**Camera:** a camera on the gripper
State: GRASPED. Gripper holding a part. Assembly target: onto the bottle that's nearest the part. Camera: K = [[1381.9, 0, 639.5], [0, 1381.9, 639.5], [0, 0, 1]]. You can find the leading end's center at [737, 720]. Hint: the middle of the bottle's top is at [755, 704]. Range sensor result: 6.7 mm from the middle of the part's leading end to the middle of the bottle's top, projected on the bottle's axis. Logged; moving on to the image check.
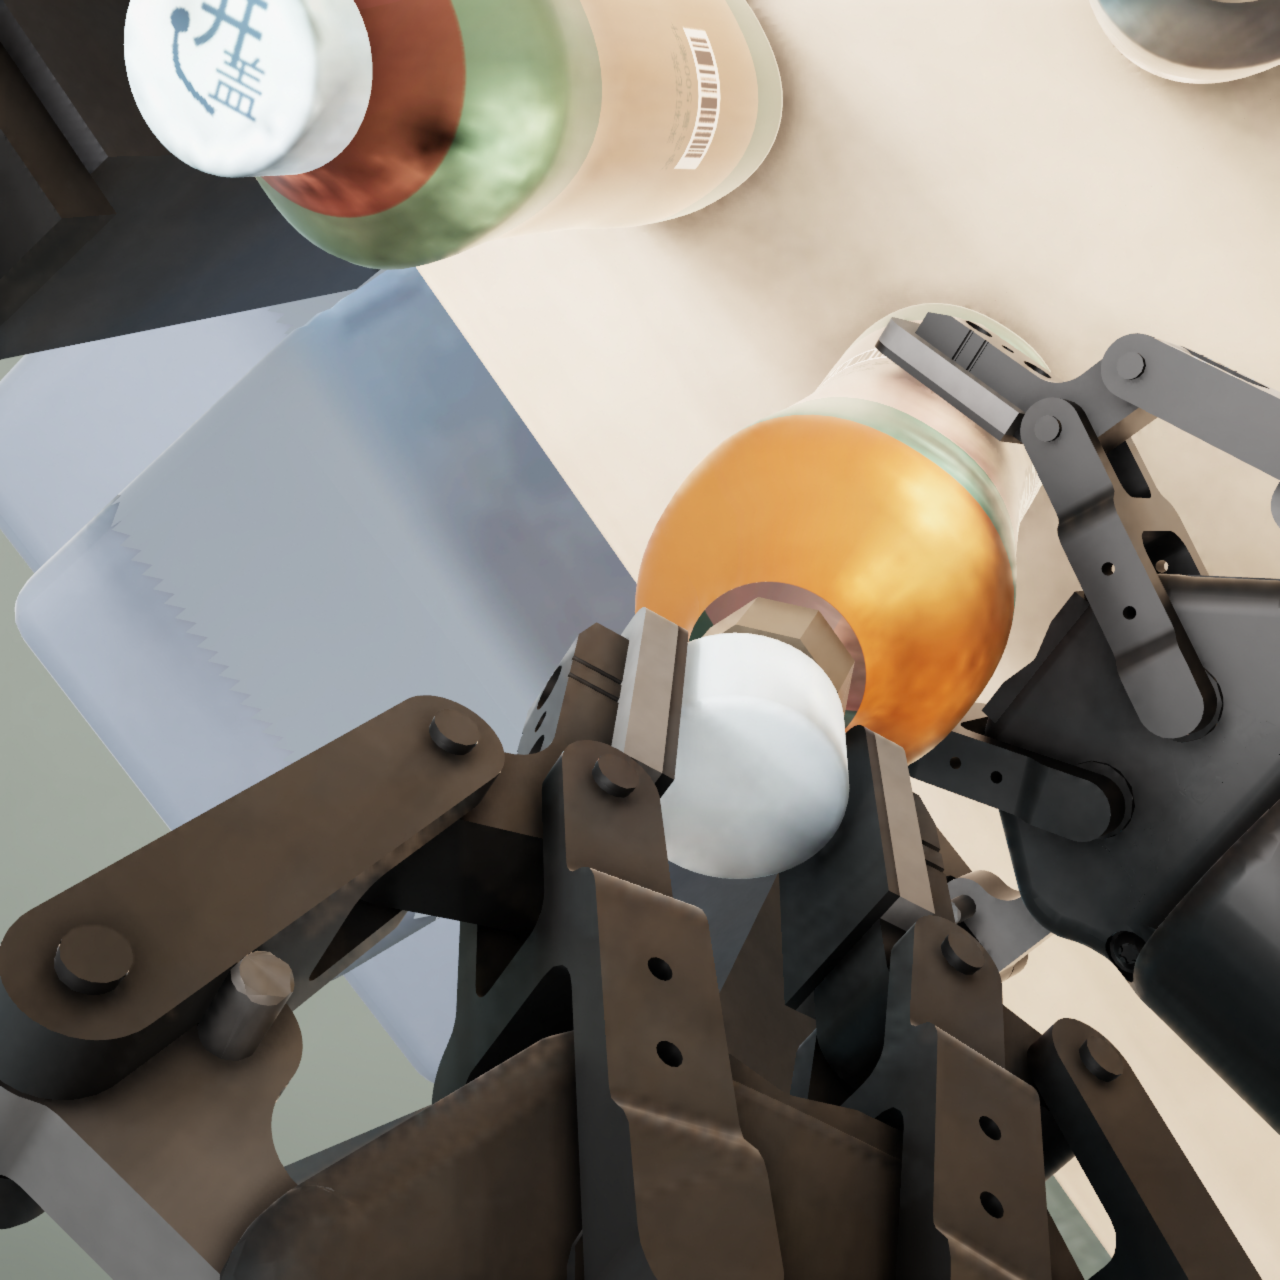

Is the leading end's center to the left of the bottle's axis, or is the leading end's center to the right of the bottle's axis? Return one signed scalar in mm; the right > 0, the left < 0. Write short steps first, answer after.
Leading end at [737, 720], bottle at [755, 704]
Gap along the axis ≈ 6.7 mm
Pushed straight on, it lands at [749, 702]
Its miss has a component of 6.6 px to the left
Scale that way ≈ 6.81 px/mm
Offset = 6.6 / 6.81 = 1.0 mm
=> -1.0
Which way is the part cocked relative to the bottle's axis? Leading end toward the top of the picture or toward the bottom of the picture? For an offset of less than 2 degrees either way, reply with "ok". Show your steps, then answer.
Leading end at [737, 720]
10 mm back along its center line: [735, 762]
If it were straight, that would be at [717, 748]
The difference has a component of 13.3 px toward the bottom of the picture
At about 6.82 px/mm, that's 13.3 / 6.82 = 2.0 mm
Its tail end leans asin(2.0 / 10) = 12° that way, so its leading end points toward the top of the picture
=> Up
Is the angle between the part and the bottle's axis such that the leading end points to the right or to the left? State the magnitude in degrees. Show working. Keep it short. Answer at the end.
Leading end at [737, 720]
10 mm back along its center line: [735, 762]
If it were straight, that would be at [717, 748]
The difference has a component of 17.4 px to the right
At about 7.31 px/mm, that's 17.4 / 7.31 = 2.4 mm
Its tail end leans asin(2.4 / 10) = 14° that way, so its leading end points to the left
=> 14 degrees left
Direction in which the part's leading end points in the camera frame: [0.08, -0.52, 0.85]
